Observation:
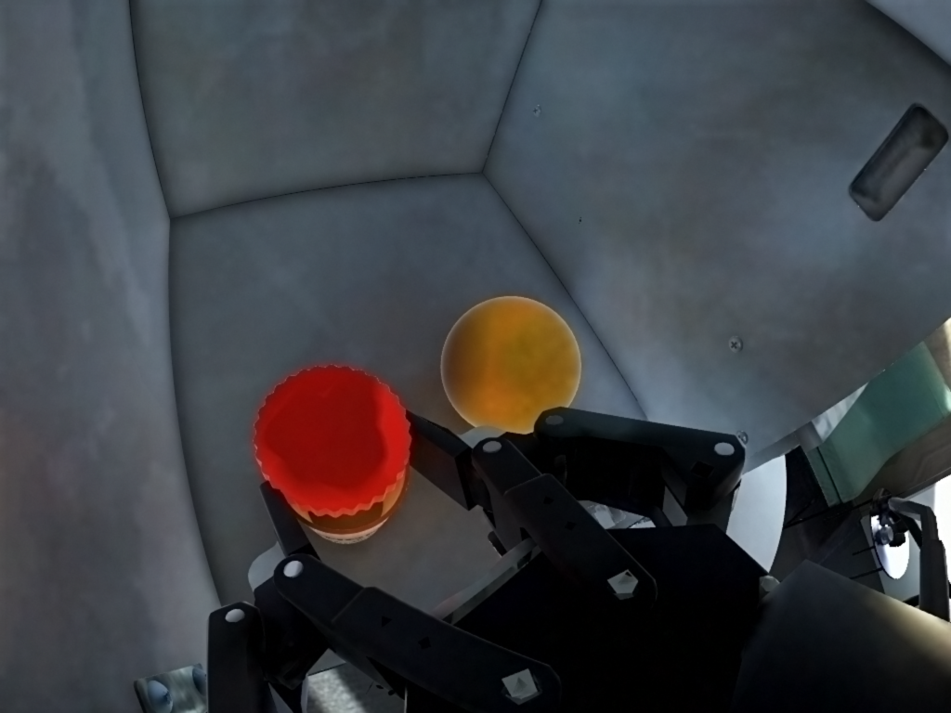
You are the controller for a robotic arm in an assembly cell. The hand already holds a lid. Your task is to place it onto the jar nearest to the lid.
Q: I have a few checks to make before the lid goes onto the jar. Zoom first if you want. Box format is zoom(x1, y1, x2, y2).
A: zoom(260, 290, 560, 590)
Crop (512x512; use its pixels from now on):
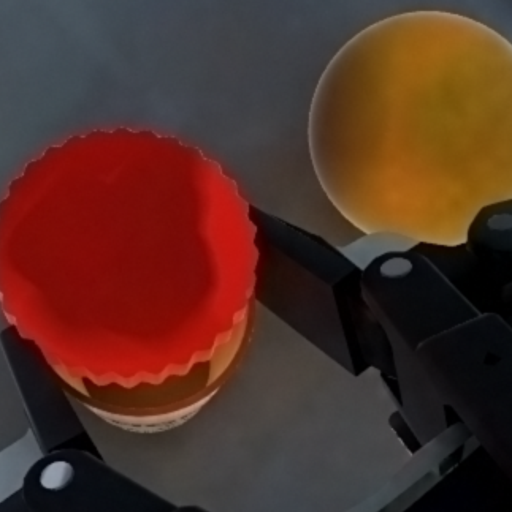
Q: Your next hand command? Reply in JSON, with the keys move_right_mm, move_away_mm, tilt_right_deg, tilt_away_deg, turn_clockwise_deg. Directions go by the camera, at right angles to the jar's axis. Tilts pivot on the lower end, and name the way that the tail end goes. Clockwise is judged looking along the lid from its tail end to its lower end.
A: {"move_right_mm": 1.8, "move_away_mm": -7.4, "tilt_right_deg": -1, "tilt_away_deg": -2, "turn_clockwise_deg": 0}
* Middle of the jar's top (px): [137, 298]
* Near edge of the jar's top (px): [153, 416]
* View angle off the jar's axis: 18.1°
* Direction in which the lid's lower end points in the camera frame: [-0.25, 0.56, 0.79]
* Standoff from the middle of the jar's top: 2.1 mm
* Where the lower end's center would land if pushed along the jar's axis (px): [124, 263]
